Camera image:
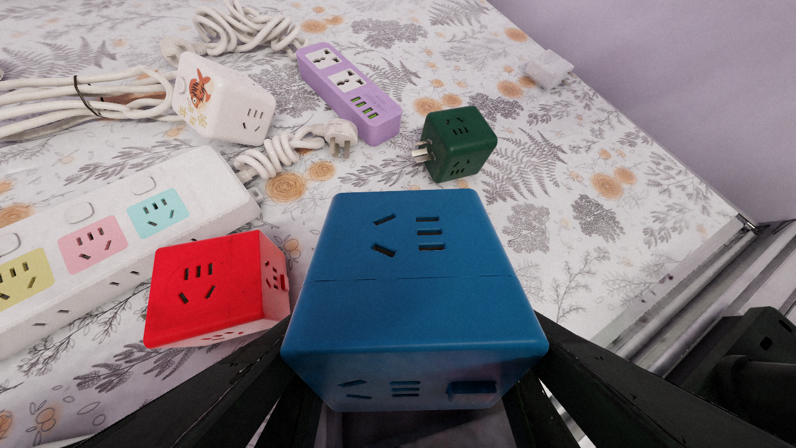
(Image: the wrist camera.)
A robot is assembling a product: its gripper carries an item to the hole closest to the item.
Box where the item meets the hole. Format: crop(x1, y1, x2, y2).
crop(240, 108, 580, 448)
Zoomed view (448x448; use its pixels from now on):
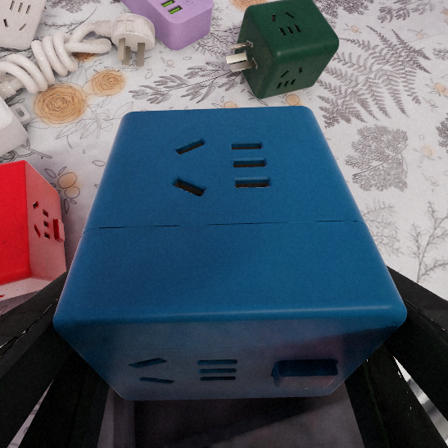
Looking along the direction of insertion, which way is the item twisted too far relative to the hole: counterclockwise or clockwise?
clockwise
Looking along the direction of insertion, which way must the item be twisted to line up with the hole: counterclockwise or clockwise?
counterclockwise
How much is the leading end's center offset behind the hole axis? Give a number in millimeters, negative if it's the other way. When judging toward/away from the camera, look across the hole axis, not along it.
1
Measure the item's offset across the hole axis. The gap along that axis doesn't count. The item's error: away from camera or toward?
Away from the camera.
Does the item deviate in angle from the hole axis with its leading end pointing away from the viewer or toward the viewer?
Away
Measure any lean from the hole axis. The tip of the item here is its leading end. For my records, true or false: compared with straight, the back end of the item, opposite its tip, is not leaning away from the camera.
True
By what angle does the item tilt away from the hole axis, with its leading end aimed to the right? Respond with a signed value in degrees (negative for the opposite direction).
0
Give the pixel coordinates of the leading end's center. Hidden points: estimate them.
[221, 295]
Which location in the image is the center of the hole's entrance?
[212, 313]
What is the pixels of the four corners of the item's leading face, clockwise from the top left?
[152, 227], [284, 223], [326, 397], [127, 402]
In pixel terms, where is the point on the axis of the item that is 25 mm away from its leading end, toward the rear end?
[221, 258]
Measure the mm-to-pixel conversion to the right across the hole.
2.7
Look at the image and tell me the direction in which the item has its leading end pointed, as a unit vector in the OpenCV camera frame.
[0.03, 0.75, 0.66]
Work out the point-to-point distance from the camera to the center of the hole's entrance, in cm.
12.8 cm
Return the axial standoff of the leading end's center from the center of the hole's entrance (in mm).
10
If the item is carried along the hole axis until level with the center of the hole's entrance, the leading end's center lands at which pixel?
[222, 310]
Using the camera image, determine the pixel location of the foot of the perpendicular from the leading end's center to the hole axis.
[212, 298]
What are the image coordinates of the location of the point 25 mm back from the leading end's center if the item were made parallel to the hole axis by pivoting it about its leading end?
[220, 247]
